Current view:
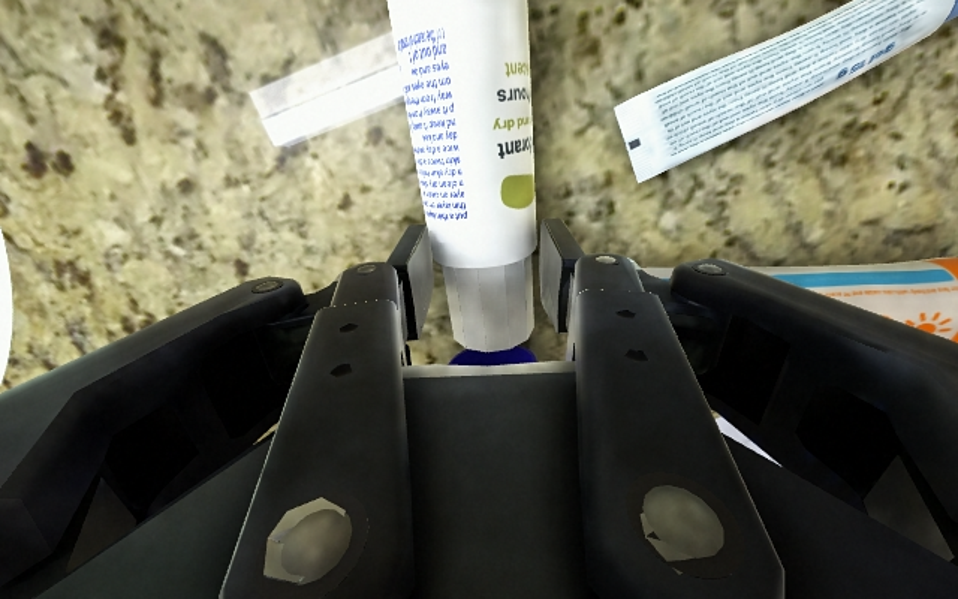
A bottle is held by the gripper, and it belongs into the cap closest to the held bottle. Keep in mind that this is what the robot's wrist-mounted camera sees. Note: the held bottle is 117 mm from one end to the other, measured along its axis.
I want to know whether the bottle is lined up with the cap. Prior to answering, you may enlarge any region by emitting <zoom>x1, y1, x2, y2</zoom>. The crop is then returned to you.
<zoom>220, 0, 790, 570</zoom>
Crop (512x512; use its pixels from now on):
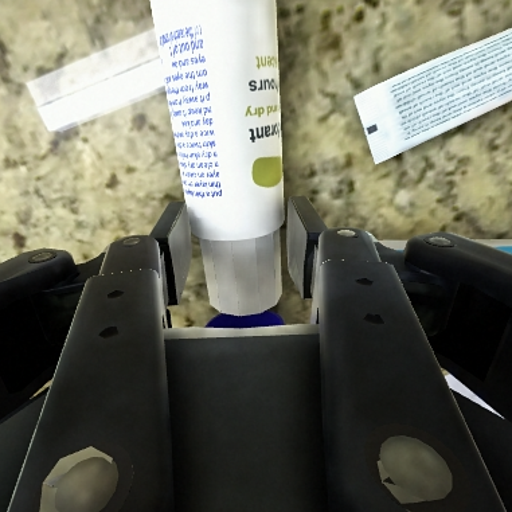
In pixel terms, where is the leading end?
(244, 293)
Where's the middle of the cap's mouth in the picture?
(243, 326)
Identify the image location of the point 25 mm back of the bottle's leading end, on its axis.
(239, 242)
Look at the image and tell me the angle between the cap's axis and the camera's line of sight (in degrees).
60
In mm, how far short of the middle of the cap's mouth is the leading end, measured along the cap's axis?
14.1 mm
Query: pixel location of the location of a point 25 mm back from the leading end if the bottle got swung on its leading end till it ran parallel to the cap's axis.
(238, 239)
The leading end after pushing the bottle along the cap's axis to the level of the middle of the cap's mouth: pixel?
(248, 321)
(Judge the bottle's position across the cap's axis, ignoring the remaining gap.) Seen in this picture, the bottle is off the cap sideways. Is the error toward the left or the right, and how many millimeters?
Toward the right, 2.5 mm
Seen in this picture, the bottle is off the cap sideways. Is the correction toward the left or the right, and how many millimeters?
Toward the left, 2.5 mm
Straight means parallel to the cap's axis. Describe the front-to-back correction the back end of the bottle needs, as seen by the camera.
Leaning away from the camera
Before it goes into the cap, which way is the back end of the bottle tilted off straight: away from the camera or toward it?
The back end is tilted 9° toward the camera.
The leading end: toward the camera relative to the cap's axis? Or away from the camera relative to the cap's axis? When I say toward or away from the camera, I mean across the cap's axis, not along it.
Away
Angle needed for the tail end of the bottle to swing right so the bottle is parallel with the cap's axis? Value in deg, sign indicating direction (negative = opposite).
0
